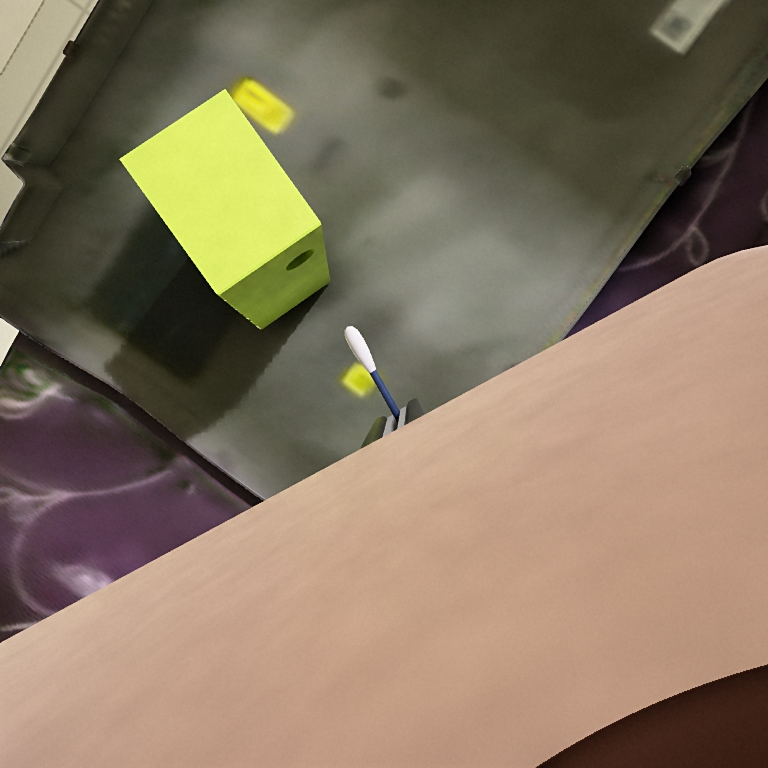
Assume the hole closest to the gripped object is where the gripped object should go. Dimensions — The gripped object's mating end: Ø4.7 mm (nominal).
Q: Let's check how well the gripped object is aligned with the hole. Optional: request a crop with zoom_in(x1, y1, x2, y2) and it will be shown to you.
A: zoom_in(240, 230, 450, 440)
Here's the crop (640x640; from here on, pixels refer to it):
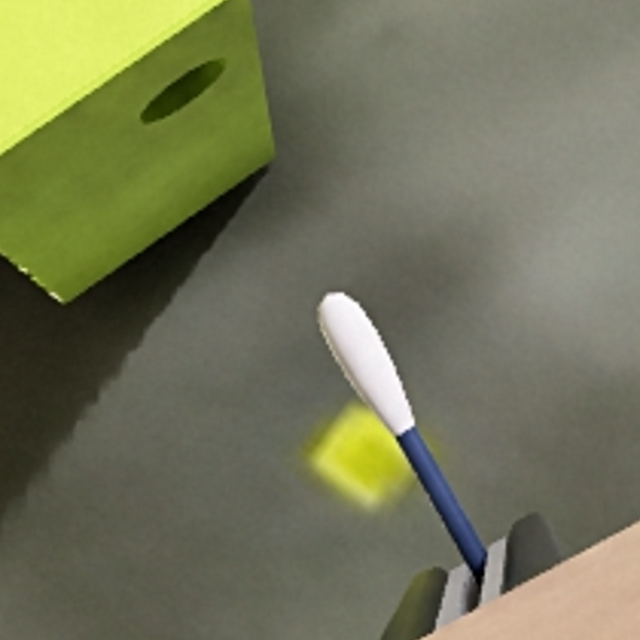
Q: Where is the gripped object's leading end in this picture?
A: (327, 294)
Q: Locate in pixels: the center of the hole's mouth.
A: (183, 91)
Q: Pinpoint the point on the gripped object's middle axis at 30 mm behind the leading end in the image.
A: (479, 563)
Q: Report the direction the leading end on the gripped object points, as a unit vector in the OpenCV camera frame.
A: [-0.49, -0.87, -0.11]
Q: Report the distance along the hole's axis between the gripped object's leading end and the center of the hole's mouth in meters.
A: 0.0233 m
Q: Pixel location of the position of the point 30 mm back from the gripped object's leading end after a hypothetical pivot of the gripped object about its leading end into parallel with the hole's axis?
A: (509, 548)
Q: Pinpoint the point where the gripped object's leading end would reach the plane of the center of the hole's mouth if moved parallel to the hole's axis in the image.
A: (185, 97)
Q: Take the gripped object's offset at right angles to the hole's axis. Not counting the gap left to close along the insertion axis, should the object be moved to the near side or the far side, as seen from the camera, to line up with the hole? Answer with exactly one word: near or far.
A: near
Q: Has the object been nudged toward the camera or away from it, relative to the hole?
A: Away from it
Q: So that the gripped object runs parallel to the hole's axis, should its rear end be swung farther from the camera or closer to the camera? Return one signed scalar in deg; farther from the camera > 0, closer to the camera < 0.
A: -6
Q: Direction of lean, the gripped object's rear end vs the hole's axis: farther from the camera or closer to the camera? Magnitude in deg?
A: farther, 6 degrees
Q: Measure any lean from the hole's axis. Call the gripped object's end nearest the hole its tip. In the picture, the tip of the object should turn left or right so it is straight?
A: left
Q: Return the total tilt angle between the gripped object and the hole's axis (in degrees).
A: 8 degrees
